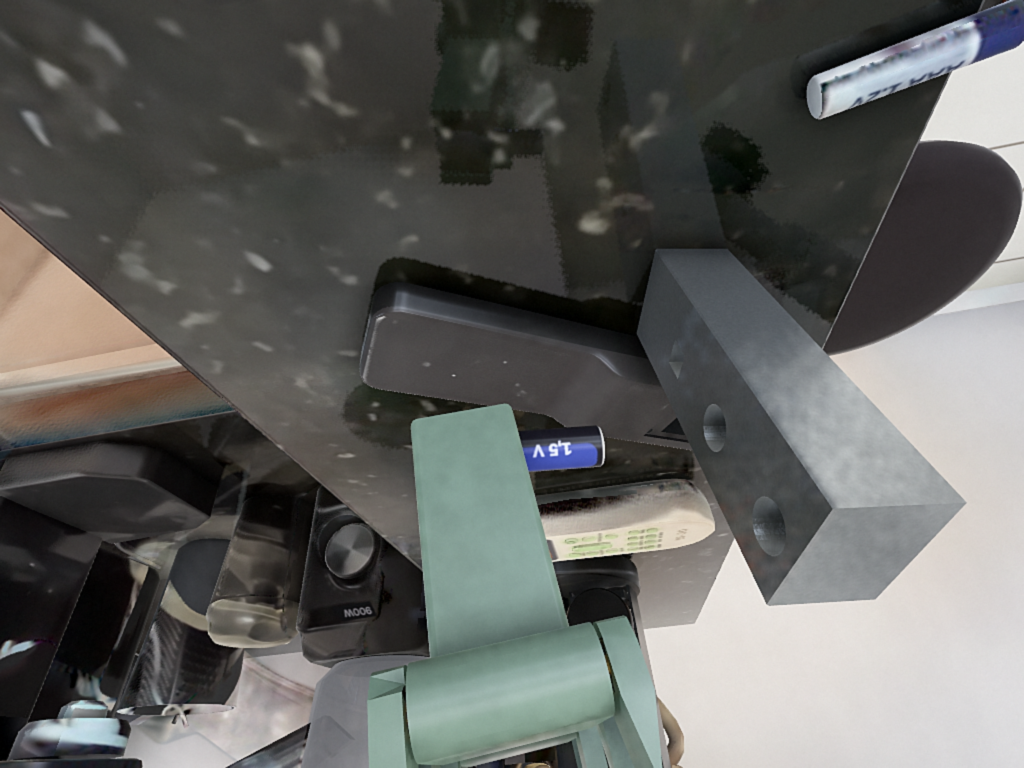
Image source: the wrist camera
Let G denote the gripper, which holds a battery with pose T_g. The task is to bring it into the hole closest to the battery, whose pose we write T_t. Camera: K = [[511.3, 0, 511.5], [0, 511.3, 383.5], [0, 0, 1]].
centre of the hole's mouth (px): (714, 427)
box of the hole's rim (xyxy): [703, 403, 726, 451]
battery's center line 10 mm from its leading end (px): (561, 448)
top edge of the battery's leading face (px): (599, 424)
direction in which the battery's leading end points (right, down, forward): [1.00, -0.07, 0.04]
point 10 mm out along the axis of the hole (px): (676, 428)
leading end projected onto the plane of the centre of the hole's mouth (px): (718, 441)

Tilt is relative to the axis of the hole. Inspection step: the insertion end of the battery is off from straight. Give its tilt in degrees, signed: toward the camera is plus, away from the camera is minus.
3°

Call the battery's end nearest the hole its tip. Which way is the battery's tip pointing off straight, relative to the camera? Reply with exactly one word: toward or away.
toward

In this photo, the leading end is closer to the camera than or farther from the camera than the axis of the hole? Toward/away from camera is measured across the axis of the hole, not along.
closer

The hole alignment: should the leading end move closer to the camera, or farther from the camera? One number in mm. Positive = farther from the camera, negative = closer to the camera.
2

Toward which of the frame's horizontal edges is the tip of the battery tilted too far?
Toward the top edge

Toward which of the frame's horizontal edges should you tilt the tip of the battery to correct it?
Toward the bottom edge
